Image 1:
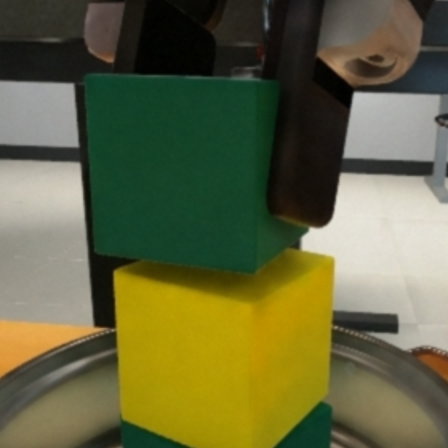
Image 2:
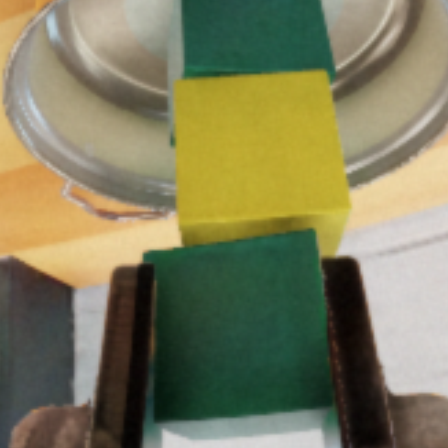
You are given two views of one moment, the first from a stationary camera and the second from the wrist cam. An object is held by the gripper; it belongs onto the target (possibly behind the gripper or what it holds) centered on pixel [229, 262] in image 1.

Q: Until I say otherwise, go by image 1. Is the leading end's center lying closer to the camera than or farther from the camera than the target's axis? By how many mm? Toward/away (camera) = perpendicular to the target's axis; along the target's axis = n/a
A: Farther, 1.9 mm
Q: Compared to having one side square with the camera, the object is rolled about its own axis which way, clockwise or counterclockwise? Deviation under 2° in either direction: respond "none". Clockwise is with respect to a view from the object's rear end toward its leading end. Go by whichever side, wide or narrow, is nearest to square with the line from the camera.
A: Clockwise
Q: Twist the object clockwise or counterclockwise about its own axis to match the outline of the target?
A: Clockwise
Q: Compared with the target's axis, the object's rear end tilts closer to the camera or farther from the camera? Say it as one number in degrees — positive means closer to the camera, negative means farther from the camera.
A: -1
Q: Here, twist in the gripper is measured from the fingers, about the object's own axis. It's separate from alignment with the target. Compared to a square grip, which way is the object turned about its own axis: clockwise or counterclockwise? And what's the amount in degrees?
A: Counterclockwise, 11°
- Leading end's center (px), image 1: [210, 242]
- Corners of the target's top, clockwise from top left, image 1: [110, 269], [213, 232], [337, 255], [252, 304]
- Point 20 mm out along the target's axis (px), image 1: [229, 151]
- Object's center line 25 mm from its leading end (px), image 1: [209, 102]
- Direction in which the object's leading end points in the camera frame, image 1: [-0.03, 0.96, 0.26]
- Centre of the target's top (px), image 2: [263, 250]
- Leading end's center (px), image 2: [243, 268]
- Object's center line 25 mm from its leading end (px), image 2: [252, 404]
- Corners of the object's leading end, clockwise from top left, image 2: [140, 249], [315, 225], [330, 282], [186, 301]
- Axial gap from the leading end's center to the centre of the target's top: 3.1 mm
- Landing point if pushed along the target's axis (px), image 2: [241, 252]
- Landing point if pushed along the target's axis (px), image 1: [210, 259]
